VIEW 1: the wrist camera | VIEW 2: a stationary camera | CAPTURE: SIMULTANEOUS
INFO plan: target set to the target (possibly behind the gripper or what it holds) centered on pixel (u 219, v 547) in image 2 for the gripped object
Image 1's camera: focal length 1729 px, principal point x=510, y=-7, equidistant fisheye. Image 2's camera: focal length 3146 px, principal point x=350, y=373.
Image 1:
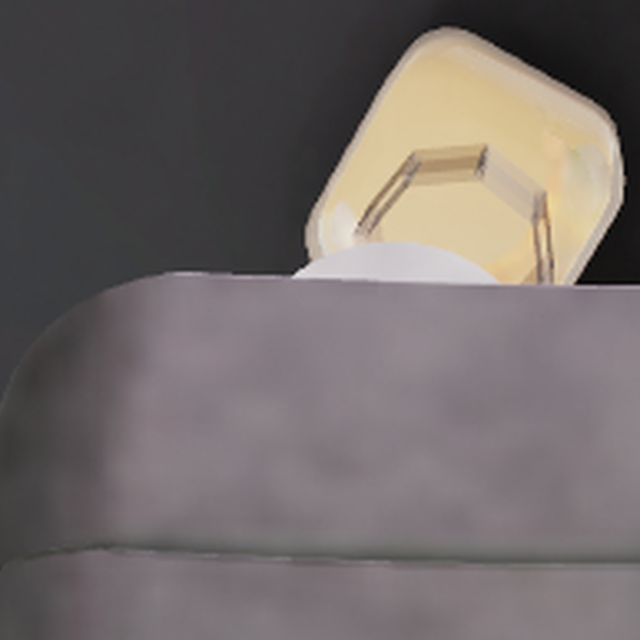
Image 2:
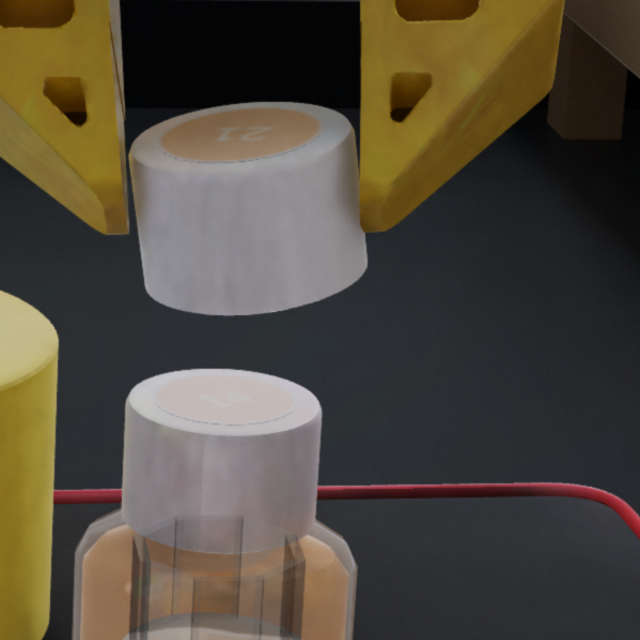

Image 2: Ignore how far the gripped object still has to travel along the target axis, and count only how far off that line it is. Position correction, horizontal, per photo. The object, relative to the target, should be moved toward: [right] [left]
Left

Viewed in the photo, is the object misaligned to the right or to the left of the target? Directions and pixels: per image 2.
Right

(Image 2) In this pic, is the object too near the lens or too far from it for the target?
Too far

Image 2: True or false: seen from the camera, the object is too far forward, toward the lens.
False

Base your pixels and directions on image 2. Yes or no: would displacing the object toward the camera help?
Yes

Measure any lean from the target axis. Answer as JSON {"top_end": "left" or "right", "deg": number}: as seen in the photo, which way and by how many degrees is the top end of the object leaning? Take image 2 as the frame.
{"top_end": "left", "deg": 9}

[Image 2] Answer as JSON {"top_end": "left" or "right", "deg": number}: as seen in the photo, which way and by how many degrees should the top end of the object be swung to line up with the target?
{"top_end": "right", "deg": 9}

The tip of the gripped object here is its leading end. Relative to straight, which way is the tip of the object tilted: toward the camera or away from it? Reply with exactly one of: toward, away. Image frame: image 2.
away
